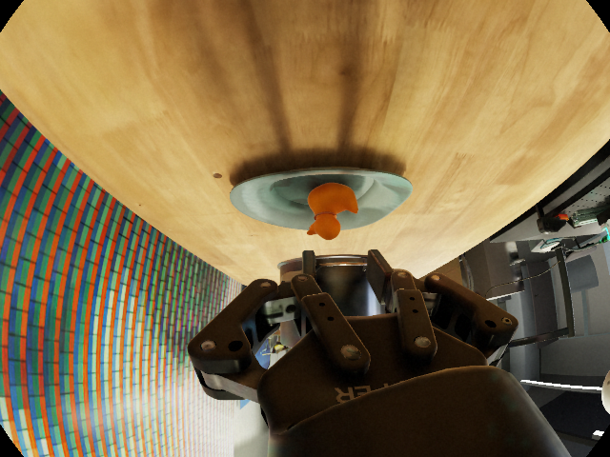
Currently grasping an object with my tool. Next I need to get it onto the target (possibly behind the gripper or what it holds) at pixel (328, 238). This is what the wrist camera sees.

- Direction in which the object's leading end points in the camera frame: [-0.02, -0.95, 0.31]

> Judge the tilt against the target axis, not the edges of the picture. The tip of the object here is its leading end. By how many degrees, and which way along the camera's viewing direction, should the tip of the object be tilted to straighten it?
4° away from the camera

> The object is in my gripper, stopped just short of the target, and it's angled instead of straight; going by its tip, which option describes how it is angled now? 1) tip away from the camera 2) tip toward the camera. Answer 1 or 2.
2
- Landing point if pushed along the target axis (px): (329, 238)

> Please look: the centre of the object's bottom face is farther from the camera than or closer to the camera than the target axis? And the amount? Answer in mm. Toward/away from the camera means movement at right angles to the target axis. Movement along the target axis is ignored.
Hard to tell from this view: somewhere between 3.0 mm closer and 9.0 mm farther. I'd look again from closer, or from another side.
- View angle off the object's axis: 80 deg
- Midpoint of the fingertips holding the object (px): (340, 262)
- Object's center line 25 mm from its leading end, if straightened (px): (332, 292)
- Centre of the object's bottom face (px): (331, 265)
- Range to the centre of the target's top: 23.1 cm
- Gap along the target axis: 25.7 mm
